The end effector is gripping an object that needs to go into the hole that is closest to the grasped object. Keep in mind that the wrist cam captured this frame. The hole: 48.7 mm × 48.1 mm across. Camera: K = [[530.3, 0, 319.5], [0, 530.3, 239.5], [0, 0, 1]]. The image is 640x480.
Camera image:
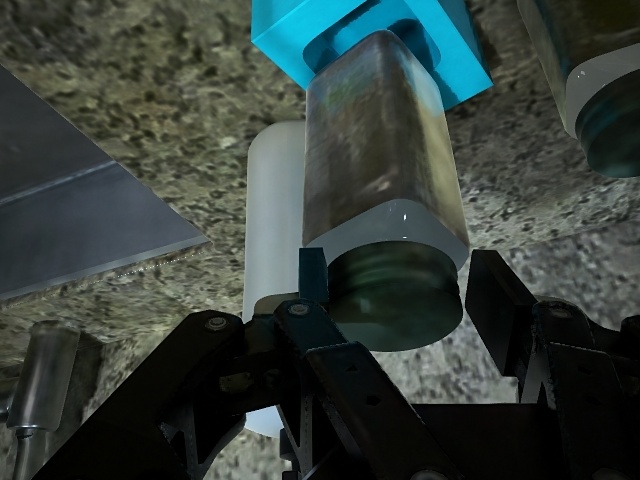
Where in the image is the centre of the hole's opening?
(372, 57)

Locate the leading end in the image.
(372, 86)

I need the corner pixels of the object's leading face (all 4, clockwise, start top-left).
(299, 83), (384, 18), (444, 90), (362, 141)

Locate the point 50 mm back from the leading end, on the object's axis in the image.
(382, 167)

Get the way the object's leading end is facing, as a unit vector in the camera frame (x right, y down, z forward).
[-0.01, -0.79, 0.61]

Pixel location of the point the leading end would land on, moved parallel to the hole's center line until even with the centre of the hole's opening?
(371, 77)

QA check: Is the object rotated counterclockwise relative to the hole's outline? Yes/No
Yes

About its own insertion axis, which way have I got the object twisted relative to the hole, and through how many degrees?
Counterclockwise, through 2.7 degrees.

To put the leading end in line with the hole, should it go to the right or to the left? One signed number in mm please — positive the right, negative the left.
1.9

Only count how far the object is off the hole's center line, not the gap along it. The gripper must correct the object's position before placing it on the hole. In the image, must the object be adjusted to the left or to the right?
To the right

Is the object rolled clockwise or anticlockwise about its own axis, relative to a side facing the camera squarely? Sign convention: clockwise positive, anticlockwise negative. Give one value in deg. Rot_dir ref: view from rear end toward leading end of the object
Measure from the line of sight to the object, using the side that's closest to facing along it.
-30.8

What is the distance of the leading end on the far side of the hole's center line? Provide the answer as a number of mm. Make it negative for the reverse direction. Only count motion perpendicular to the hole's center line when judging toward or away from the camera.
10.9

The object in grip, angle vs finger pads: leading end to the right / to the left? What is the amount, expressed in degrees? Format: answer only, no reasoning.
left, 0.1 degrees

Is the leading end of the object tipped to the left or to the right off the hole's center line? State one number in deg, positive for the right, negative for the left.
1.0

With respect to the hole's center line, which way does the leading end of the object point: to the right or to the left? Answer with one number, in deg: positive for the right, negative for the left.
1.0

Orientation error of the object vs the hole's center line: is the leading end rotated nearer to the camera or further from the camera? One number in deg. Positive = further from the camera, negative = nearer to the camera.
6.1

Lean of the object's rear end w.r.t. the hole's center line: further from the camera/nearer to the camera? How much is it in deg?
nearer, 6.1 degrees
